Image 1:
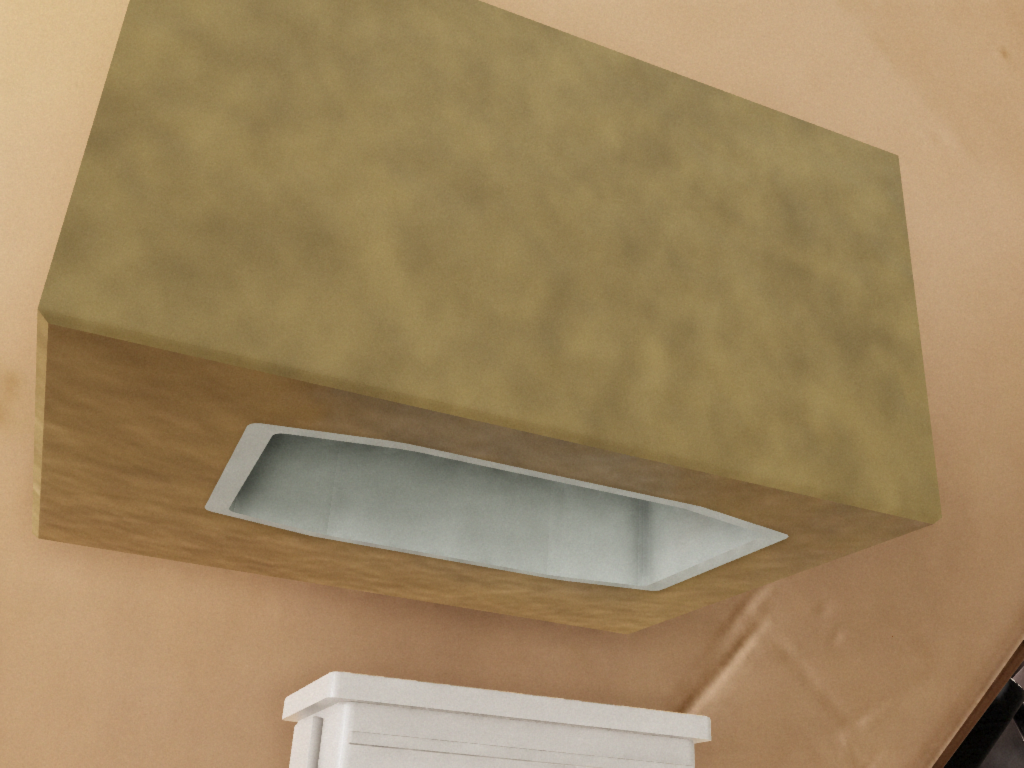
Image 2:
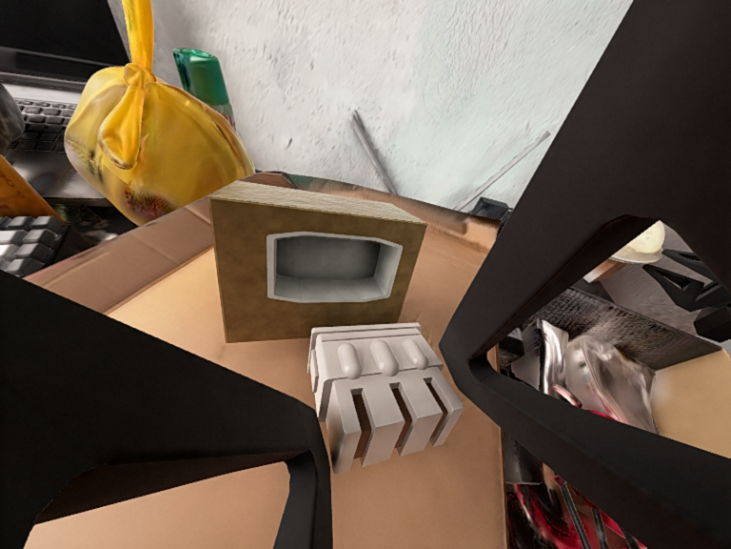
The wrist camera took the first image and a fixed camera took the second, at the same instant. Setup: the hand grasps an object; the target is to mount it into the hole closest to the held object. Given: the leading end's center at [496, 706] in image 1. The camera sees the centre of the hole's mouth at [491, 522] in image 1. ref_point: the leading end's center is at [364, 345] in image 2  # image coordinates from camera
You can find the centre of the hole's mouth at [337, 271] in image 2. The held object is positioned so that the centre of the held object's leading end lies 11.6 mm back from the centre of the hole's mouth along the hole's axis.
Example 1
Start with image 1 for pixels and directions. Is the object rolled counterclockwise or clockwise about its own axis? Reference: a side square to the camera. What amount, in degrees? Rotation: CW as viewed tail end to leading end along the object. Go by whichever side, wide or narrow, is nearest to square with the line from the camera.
22° clockwise
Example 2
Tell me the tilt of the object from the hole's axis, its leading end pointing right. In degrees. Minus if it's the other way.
-1
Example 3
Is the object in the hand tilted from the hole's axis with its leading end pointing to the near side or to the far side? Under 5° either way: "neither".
neither
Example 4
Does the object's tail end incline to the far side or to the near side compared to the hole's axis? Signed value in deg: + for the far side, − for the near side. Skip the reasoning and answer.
0
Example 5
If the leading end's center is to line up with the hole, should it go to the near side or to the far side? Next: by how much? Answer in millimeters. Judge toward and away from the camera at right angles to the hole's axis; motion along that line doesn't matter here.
29 mm to the near side
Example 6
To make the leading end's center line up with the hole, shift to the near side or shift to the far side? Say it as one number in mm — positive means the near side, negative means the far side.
29
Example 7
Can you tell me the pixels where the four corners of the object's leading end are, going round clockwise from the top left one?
[283, 697], [331, 669], [714, 716], [620, 734]
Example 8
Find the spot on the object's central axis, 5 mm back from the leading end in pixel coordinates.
[493, 754]
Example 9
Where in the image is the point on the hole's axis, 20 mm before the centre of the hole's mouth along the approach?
[474, 755]
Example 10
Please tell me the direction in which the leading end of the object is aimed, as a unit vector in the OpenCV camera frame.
[0.05, -0.90, 0.43]
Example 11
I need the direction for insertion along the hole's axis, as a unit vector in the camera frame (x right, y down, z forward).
[0.06, -0.90, 0.43]
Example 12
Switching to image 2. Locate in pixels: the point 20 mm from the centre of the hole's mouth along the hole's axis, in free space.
[349, 301]
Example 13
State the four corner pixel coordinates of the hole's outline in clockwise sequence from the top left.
[273, 232], [399, 242], [384, 299], [273, 300]
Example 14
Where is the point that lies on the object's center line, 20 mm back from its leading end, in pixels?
[383, 390]
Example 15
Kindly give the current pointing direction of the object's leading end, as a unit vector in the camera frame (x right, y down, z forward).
[-0.29, -0.47, 0.83]
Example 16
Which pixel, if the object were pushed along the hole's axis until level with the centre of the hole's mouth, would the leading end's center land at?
[357, 325]
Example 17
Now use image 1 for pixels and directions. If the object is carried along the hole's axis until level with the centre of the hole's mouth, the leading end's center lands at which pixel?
[503, 602]
